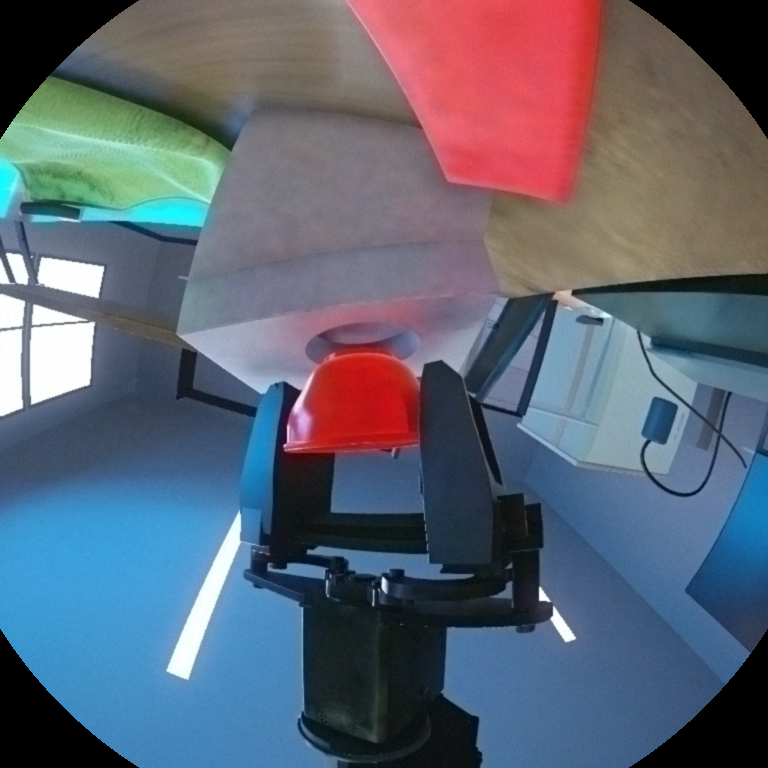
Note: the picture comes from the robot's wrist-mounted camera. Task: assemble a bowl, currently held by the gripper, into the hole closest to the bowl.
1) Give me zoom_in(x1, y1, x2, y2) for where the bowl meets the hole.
zoom_in(220, 220, 490, 490)
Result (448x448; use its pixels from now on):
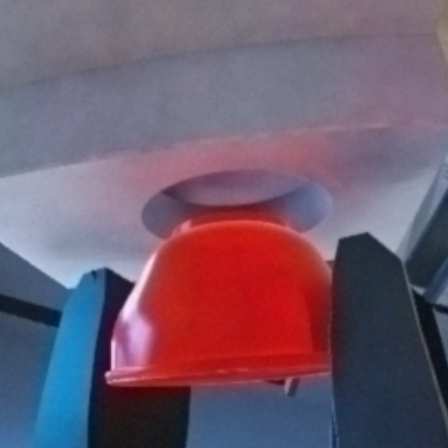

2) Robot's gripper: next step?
Swing the bowl's tail end 3° toward the camera, pivoting on its leading end. Move the bowl 1.5 mm right and 6.8 mm away from the camera. Then push it straight in.
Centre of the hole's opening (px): (237, 215)
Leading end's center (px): (230, 232)
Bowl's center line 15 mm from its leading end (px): (236, 312)
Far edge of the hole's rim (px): (239, 248)
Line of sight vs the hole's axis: 66°
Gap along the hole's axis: 6.4 mm
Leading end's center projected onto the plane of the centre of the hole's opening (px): (228, 202)
